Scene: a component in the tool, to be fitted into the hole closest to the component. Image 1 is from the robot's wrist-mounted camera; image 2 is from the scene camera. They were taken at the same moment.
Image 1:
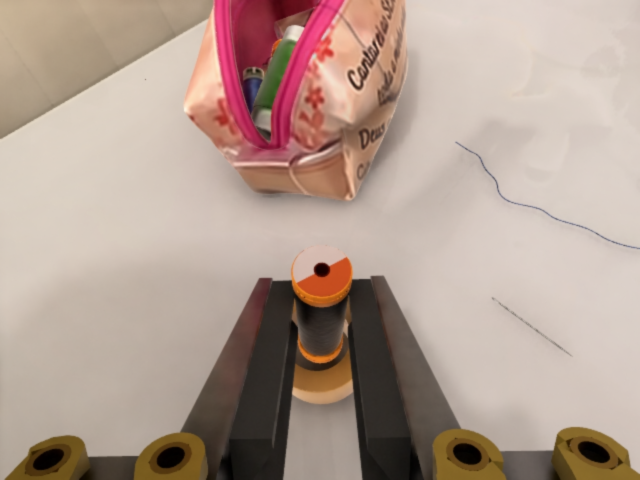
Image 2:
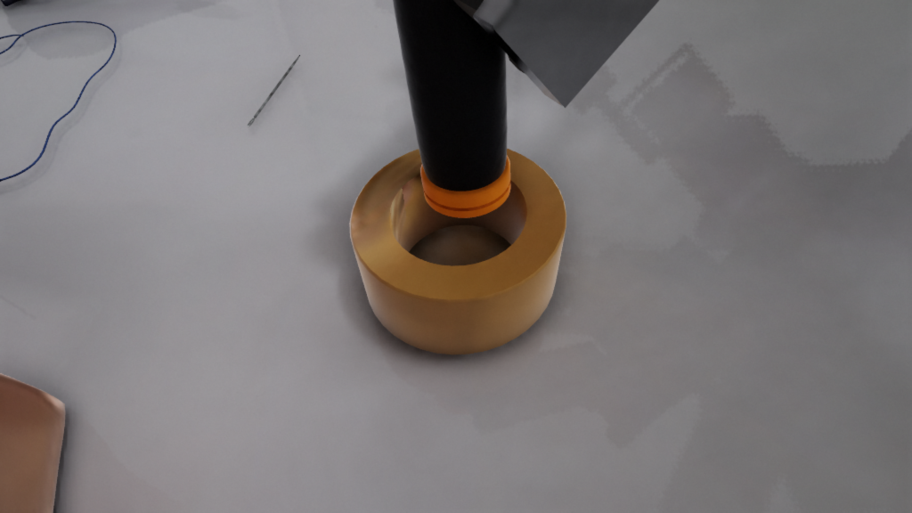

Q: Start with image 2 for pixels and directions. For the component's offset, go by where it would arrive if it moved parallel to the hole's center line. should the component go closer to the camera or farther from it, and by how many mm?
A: closer to the camera, 3.4 mm
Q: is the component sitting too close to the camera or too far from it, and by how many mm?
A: too far from the camera, 3.4 mm
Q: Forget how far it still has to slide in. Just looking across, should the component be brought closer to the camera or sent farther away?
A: closer
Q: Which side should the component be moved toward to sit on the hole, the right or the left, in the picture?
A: left
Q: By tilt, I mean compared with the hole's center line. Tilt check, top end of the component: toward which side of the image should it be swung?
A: Right
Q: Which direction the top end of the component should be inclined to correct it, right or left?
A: It should be inclined to the right.
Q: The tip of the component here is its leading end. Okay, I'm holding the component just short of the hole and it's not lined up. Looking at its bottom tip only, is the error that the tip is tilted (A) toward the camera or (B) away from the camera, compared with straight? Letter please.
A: A
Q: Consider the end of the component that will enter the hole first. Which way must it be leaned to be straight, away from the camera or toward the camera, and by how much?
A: Away from the camera, 4°
